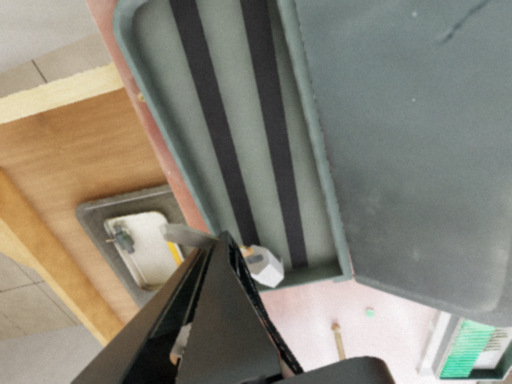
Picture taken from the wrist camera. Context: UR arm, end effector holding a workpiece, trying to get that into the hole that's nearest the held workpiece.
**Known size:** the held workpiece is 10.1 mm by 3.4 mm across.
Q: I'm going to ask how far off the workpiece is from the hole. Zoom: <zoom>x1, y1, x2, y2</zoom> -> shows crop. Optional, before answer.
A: <zoom>200, 210, 300, 310</zoom>
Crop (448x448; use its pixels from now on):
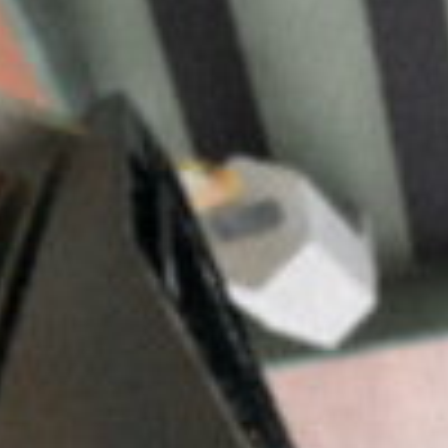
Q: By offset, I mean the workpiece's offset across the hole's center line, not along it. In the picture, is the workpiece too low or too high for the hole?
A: It's too high in the picture.
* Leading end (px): x=207, y=195
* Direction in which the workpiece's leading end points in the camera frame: [0.26, 0.30, 0.92]
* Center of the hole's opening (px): x=245, y=221
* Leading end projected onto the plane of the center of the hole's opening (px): x=211, y=197
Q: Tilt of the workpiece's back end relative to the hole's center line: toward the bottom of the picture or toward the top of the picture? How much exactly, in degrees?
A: 12.7° down
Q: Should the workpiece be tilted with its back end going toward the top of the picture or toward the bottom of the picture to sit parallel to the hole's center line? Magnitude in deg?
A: 12.7° up
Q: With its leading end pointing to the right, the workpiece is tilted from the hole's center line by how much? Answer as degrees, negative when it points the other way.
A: -3.3
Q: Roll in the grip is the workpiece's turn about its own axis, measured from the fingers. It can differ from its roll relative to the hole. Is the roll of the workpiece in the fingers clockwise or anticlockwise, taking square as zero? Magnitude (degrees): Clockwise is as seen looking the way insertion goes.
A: 1.0° anticlockwise
